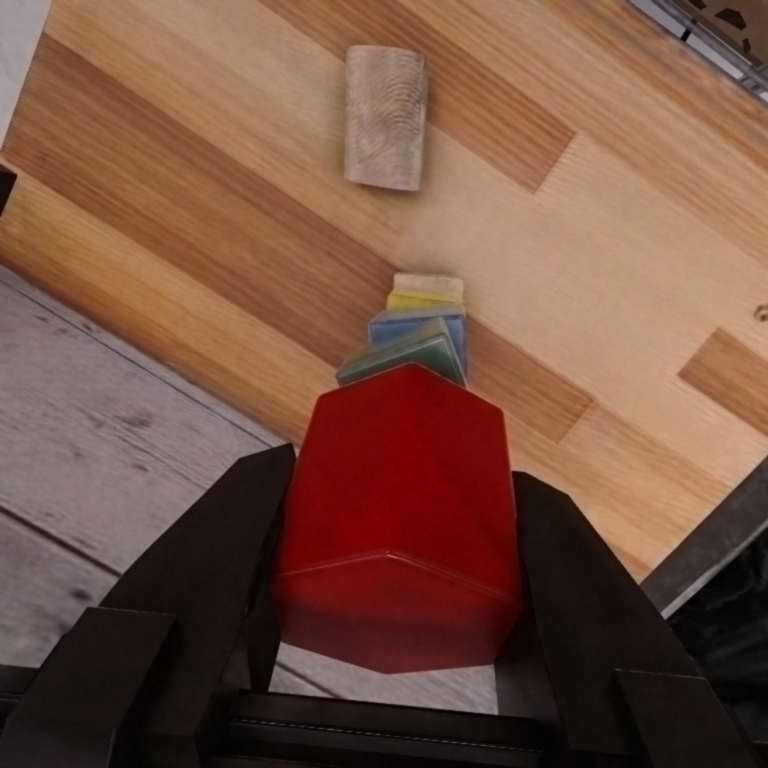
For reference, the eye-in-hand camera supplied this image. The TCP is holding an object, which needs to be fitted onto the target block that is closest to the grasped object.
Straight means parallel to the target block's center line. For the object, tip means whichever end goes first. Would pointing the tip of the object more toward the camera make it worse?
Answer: Yes

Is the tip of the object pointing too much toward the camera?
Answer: Yes

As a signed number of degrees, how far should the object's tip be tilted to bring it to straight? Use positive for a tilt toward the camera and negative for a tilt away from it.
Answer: -25°

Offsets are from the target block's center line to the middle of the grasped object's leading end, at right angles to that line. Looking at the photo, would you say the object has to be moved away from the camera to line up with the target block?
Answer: No

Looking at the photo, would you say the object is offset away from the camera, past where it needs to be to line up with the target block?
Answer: Yes

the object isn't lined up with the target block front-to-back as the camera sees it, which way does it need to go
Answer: forward, toward the camera
